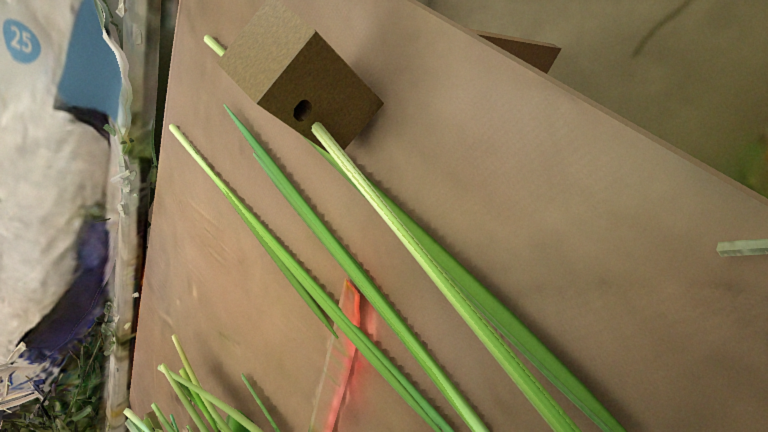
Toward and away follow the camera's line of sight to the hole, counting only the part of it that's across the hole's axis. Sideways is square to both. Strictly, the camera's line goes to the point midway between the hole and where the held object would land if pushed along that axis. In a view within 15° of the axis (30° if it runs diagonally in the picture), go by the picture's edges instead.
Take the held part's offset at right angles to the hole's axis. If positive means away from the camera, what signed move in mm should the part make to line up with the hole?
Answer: -9.1 mm
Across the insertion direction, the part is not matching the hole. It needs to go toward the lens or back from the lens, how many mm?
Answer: Toward the lens, 9.1 mm.
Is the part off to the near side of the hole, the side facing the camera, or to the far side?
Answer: far
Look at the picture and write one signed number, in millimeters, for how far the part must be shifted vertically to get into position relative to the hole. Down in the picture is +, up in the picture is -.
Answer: -0.8 mm
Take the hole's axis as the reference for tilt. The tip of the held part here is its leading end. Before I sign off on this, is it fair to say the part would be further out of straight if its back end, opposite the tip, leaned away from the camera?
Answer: No
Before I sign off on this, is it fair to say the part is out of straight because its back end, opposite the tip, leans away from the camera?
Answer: No
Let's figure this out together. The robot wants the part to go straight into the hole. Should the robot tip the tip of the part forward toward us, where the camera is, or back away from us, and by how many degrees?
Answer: Forward toward us, 10.7 degrees.
